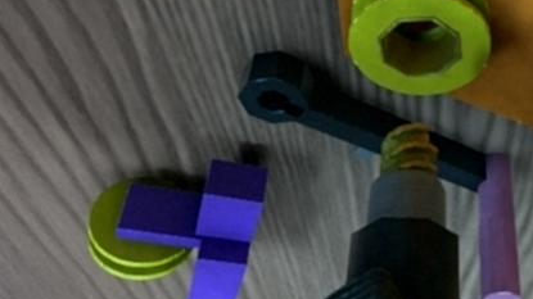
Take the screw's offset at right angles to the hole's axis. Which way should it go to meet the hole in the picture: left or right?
Right

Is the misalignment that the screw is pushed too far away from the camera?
Yes

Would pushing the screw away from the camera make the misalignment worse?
Yes

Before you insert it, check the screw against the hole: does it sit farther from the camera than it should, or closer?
Farther
